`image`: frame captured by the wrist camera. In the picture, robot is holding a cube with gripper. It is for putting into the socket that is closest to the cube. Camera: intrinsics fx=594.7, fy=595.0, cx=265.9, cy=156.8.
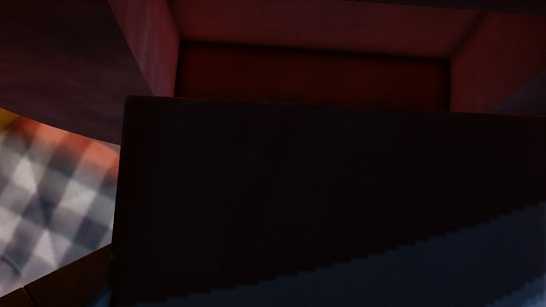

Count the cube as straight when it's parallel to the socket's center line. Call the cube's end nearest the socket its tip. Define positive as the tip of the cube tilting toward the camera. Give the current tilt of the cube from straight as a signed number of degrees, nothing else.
3
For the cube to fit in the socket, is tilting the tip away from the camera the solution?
Yes
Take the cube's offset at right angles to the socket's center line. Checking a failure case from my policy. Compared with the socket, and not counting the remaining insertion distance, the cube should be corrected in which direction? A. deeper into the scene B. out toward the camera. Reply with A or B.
B
